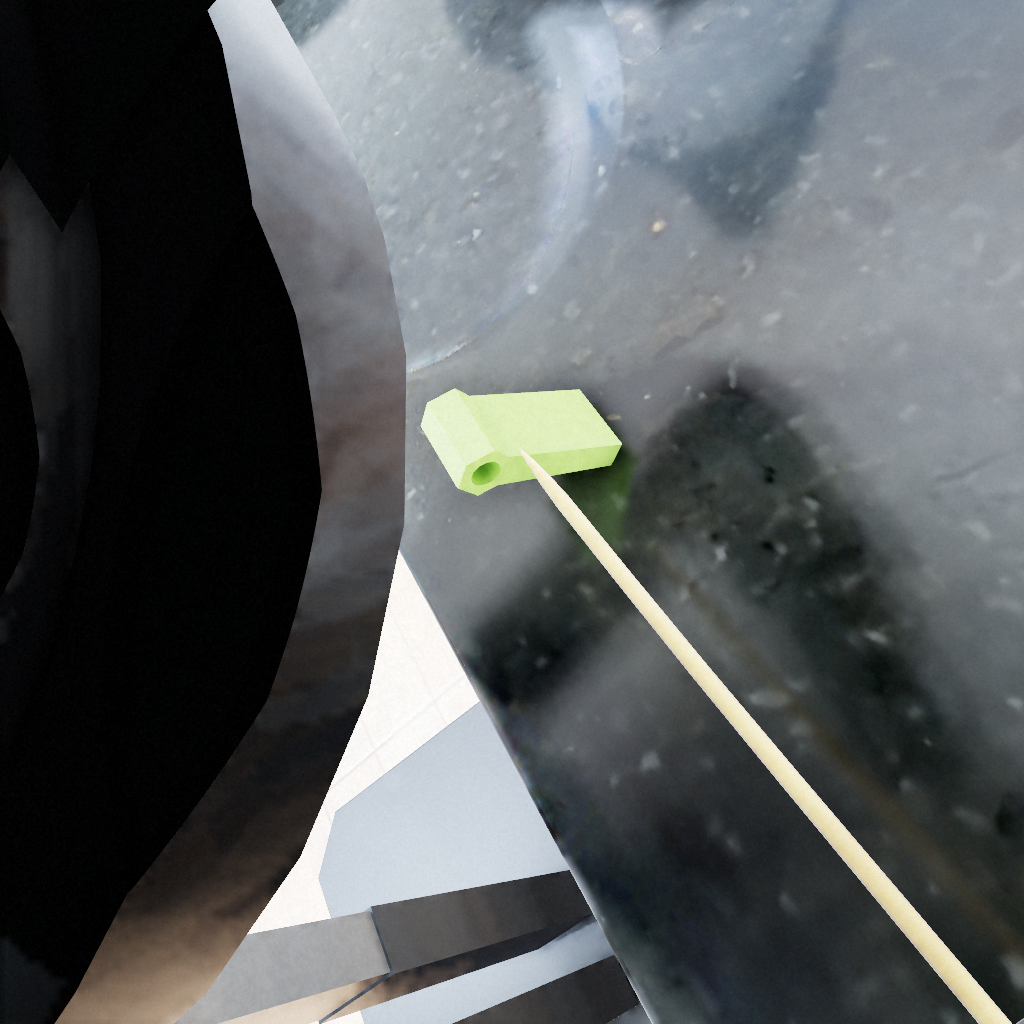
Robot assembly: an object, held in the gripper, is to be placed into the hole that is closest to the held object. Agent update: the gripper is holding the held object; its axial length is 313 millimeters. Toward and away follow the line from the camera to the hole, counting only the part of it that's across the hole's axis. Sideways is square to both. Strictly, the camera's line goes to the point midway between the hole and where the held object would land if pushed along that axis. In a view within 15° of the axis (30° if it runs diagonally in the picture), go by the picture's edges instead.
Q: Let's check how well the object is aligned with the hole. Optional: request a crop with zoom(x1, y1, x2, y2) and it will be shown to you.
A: zoom(430, 350, 590, 510)
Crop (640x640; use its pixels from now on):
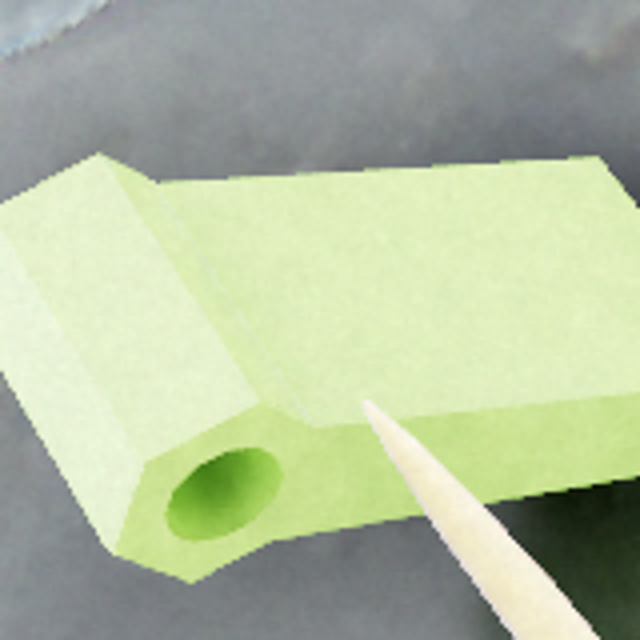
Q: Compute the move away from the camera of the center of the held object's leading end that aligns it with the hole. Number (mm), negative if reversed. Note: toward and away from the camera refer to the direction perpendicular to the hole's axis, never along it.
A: +9.0
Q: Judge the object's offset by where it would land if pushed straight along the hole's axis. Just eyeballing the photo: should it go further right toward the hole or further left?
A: It should go further left.
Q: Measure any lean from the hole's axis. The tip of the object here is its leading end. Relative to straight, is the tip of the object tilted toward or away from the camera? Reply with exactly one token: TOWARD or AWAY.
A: AWAY
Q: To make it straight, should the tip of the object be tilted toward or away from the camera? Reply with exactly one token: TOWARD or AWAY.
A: TOWARD
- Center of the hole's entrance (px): (224, 495)
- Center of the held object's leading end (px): (365, 403)
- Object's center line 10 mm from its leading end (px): (439, 491)
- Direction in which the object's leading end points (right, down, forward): [-0.49, -0.64, 0.58]
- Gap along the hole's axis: 6.5 mm
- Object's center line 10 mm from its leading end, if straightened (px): (432, 503)
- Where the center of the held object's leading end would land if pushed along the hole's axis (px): (323, 342)
